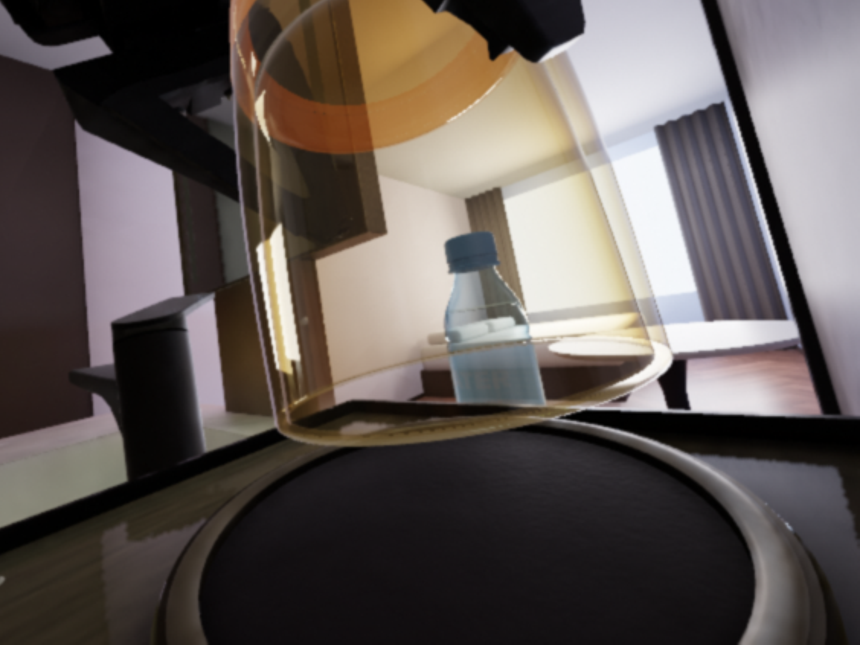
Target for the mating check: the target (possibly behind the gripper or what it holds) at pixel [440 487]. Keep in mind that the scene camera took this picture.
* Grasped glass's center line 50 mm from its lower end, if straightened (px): [412, 149]
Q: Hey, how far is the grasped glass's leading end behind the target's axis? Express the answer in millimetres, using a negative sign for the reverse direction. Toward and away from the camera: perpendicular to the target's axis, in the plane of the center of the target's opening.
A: 4.8
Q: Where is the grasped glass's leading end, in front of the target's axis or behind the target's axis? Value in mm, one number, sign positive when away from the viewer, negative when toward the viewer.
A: 4.8
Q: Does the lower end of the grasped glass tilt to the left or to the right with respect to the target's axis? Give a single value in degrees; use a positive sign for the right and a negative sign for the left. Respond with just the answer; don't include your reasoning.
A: 3
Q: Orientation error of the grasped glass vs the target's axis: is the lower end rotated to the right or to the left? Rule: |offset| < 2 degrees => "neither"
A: Right
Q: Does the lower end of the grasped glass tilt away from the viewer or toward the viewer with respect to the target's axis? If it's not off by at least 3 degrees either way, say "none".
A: none
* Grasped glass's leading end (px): [453, 378]
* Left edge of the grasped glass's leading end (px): [289, 409]
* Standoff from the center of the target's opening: 18.6 mm
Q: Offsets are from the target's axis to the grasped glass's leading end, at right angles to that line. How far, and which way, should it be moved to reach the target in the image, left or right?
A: 6.3 mm left
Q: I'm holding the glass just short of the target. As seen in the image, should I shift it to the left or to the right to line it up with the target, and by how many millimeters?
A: To the left, 6.3 mm
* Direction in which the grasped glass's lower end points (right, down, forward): [0.21, 0.97, -0.12]
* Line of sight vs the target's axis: 66 degrees
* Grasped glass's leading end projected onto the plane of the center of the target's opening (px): [470, 473]
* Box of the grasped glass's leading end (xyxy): [277, 340, 674, 448]
